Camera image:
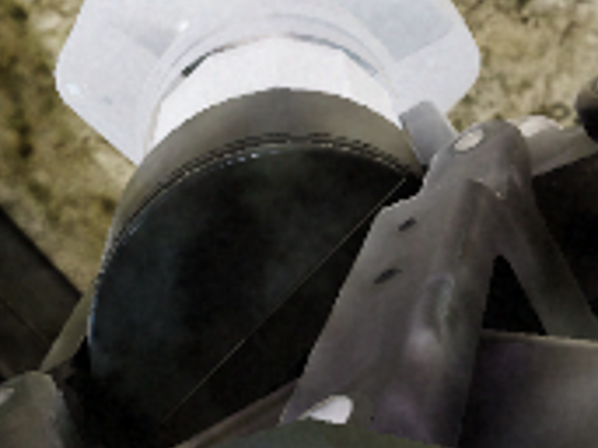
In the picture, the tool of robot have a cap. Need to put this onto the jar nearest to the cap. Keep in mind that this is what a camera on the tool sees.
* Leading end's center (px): [283, 250]
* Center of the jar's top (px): [279, 205]
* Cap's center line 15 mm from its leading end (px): [289, 310]
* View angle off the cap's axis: 31°
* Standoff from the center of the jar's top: 1.23 cm
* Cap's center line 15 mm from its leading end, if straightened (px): [287, 320]
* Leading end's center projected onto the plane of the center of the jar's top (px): [280, 203]
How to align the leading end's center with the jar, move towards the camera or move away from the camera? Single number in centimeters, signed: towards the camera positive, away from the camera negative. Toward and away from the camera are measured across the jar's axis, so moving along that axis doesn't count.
-0.04
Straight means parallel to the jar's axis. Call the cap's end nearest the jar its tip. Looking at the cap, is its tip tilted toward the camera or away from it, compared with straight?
away
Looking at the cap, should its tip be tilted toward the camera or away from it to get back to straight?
toward
